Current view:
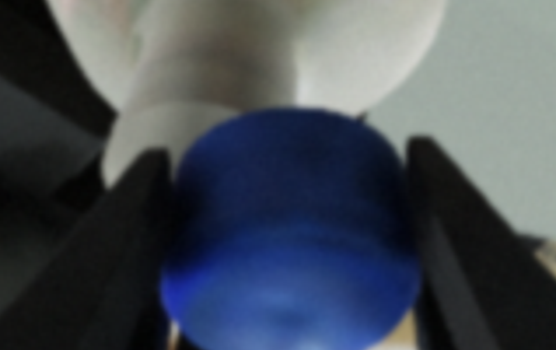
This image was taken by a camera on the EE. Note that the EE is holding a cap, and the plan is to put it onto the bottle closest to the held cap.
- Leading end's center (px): (290, 188)
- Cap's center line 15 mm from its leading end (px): (292, 304)
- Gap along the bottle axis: 5 mm
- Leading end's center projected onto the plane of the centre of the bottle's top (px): (293, 160)
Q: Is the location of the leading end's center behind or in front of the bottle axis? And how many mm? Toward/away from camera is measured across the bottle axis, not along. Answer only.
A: In front, 5 mm
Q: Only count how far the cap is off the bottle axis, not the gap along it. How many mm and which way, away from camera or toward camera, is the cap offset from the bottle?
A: 5 mm toward the camera.
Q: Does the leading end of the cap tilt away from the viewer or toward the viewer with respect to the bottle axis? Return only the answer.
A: Toward
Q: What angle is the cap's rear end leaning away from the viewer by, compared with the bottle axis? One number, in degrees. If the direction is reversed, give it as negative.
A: 5
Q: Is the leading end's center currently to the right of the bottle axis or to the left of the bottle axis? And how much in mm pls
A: Right, 12 mm
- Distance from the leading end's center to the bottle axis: 13 mm
